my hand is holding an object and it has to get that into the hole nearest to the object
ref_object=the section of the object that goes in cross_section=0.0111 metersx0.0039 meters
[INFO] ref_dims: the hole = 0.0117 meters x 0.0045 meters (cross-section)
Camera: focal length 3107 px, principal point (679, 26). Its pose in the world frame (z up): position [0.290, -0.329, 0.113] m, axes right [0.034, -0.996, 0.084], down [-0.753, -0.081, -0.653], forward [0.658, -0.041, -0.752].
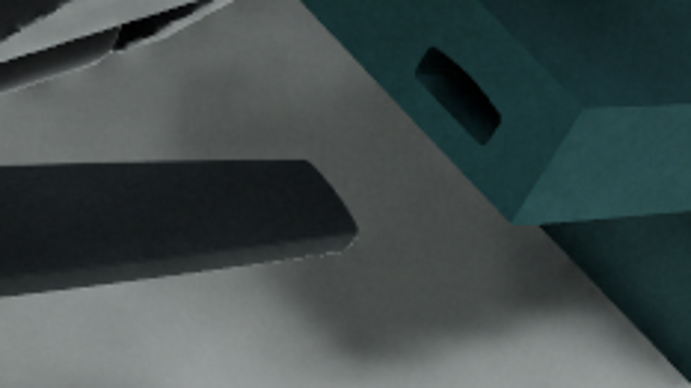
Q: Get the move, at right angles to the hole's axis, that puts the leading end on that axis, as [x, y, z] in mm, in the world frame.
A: [7.9, 2.1, 5.6]
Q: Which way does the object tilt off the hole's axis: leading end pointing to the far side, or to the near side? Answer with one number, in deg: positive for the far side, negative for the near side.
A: 0
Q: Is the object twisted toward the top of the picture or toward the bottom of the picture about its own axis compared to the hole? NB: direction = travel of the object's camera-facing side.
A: down
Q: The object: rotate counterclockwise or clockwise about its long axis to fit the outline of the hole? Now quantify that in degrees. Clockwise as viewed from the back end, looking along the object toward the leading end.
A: 6 deg counterclockwise
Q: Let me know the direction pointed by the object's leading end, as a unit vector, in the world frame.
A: [0.55, -0.62, -0.56]
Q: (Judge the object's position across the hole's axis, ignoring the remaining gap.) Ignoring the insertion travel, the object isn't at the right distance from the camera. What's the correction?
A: Move it farther from the camera.
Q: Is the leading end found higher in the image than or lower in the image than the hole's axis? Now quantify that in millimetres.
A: 10 mm lower
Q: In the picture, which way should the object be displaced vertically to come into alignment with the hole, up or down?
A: Up
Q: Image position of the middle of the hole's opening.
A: (458, 93)
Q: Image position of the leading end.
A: (333, 203)
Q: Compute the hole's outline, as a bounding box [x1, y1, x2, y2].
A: [416, 48, 499, 143]
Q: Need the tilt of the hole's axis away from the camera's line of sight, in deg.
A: 40
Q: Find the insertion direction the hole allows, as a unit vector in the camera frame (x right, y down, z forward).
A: [0.59, 0.00, 0.81]
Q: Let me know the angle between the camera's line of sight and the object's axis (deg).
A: 43
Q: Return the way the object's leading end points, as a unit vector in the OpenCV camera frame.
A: [0.59, 0.00, 0.81]
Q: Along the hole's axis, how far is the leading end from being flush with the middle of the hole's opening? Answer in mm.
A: 20 mm
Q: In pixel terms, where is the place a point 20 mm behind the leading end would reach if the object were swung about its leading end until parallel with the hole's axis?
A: (179, 215)
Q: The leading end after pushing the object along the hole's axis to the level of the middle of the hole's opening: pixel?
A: (471, 193)
